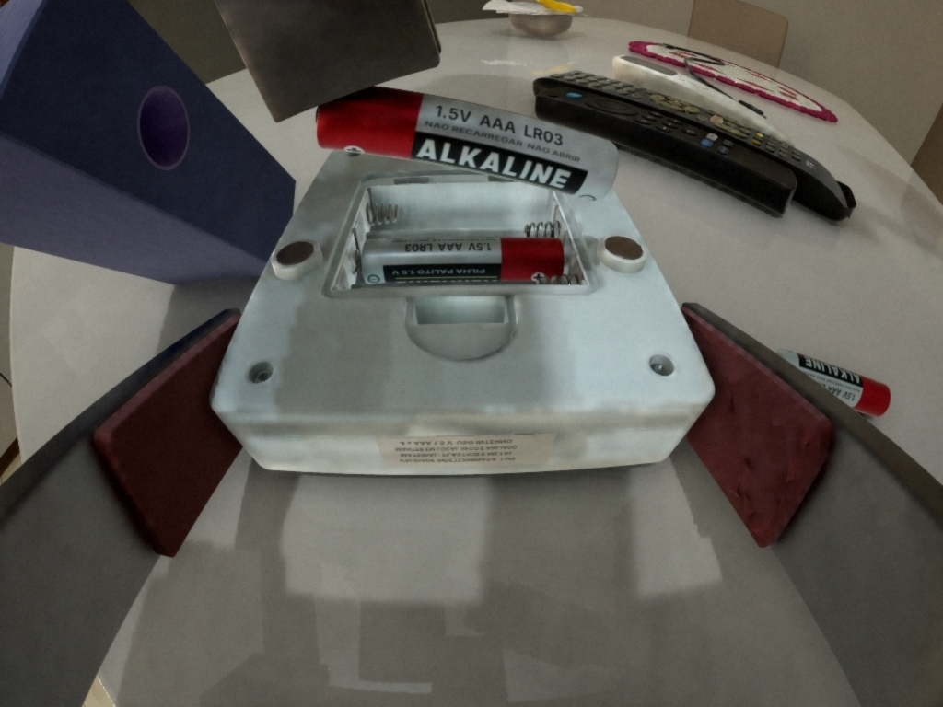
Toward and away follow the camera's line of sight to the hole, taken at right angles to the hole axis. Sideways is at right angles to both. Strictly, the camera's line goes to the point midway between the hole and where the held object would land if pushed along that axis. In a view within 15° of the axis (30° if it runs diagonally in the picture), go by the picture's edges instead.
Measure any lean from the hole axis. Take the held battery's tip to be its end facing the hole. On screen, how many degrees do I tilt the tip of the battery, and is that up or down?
13.3°, down
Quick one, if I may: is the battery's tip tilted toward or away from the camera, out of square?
Toward
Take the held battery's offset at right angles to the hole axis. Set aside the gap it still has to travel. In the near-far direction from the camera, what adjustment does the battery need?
Move it farther from the camera.
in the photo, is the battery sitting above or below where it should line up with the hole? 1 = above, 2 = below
2
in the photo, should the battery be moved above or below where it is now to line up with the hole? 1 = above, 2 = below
1
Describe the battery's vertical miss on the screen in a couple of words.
Too far down
